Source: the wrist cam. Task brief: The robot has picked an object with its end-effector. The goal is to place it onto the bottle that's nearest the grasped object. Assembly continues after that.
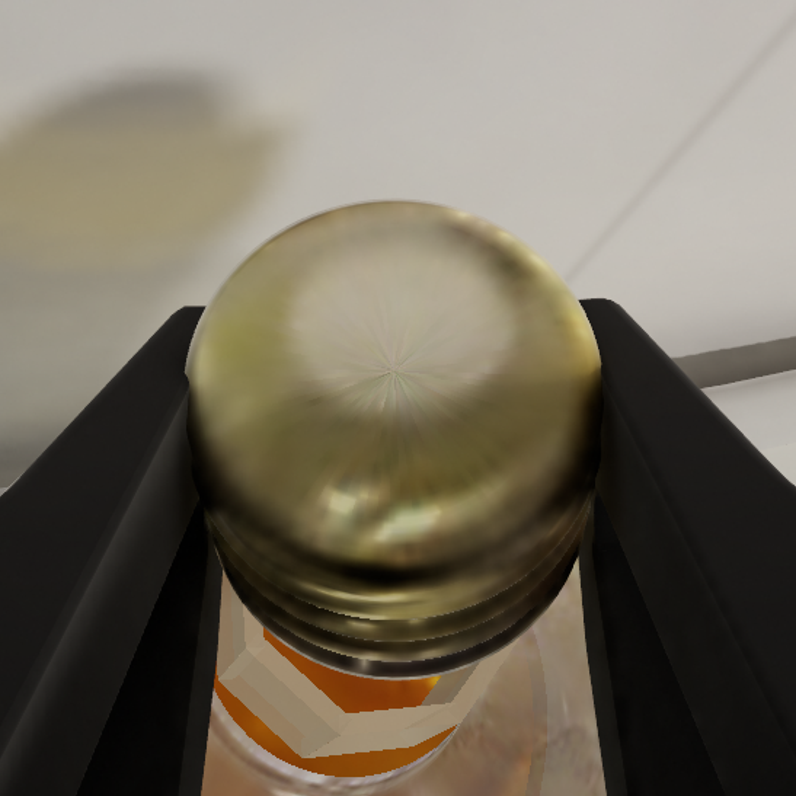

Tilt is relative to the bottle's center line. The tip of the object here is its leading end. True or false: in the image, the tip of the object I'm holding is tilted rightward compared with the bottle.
True
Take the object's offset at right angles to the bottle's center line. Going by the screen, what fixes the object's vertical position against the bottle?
Bring it lower
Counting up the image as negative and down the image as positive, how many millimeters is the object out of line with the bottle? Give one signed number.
-5.9 mm
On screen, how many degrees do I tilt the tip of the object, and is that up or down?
5.1°, up
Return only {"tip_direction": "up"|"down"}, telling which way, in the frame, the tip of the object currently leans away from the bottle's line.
{"tip_direction": "down"}
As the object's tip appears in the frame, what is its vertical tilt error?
Tip tilted down
